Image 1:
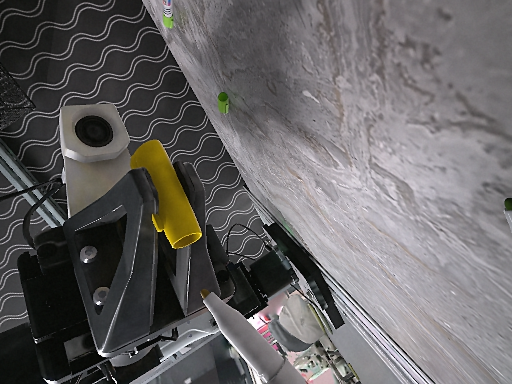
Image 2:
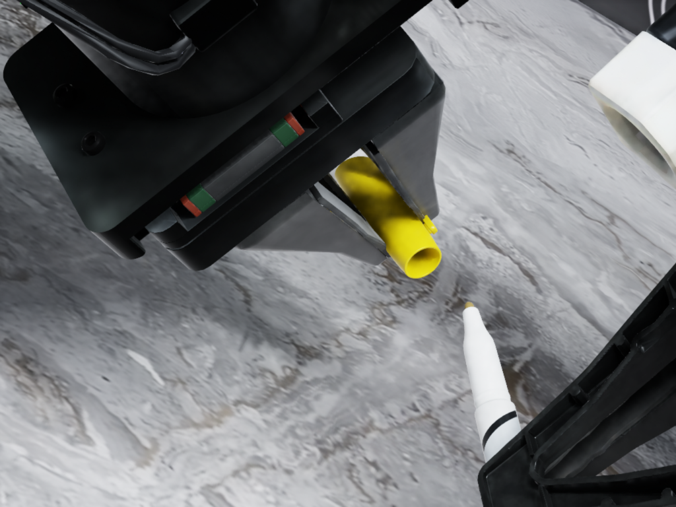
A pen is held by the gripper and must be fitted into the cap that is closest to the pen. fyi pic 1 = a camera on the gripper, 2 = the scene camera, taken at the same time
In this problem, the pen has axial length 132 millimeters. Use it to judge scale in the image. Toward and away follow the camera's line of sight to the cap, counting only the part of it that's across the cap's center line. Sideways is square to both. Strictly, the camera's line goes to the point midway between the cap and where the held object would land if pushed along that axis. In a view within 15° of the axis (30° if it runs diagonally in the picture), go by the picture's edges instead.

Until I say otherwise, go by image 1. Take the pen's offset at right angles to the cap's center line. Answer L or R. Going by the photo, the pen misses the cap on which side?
L
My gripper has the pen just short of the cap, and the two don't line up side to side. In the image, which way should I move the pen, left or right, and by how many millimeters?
Right, 2.2 mm
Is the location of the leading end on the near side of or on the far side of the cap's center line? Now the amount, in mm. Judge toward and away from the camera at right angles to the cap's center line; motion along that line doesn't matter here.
near side, 2.8 mm
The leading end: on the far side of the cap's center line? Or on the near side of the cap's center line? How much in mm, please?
near side, 2.8 mm
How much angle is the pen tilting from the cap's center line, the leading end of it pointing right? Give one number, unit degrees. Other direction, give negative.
-17.5
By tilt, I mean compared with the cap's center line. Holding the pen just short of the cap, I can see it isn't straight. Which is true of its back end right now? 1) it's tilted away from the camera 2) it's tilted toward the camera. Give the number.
1
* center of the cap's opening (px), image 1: [187, 240]
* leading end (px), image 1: [201, 289]
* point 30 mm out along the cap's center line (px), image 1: [225, 324]
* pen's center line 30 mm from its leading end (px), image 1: [268, 364]
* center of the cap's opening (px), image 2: [423, 262]
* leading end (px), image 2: [468, 302]
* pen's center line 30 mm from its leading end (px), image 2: [492, 402]
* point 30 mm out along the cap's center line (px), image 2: [479, 338]
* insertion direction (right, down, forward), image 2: [-0.43, -0.63, 0.65]
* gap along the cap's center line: 17.6 mm
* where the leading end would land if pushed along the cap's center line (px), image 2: [435, 258]
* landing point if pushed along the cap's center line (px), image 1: [180, 241]
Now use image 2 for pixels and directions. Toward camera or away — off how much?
1.7 mm away from the camera.
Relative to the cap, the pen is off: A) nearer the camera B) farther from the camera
B
